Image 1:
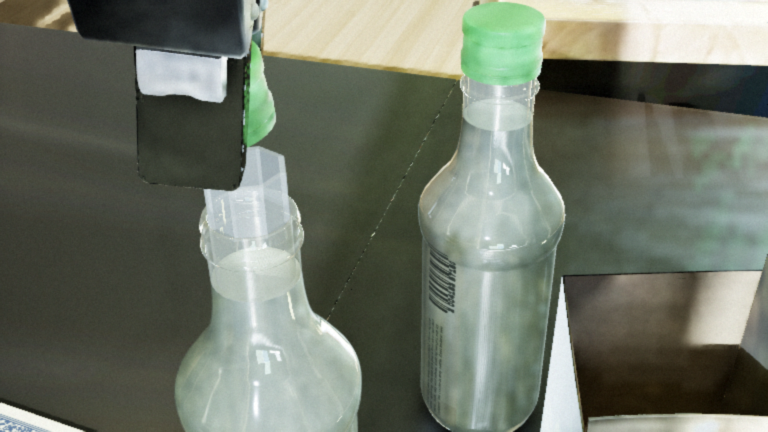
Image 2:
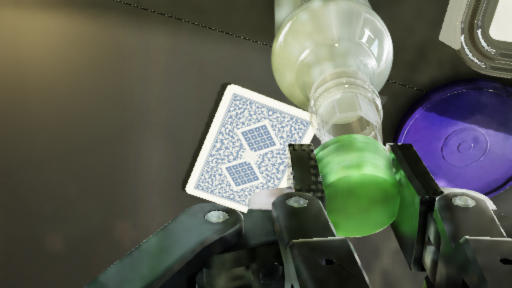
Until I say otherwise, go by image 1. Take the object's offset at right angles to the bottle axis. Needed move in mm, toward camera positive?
2.5 mm

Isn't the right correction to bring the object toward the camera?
Yes

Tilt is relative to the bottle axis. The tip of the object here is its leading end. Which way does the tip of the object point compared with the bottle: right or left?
Right

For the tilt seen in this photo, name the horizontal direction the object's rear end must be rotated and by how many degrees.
Right, 8°

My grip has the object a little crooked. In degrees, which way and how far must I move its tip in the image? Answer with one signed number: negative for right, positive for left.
8°

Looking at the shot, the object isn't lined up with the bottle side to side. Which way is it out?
Left

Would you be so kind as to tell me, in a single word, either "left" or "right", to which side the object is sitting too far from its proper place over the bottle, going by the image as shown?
left
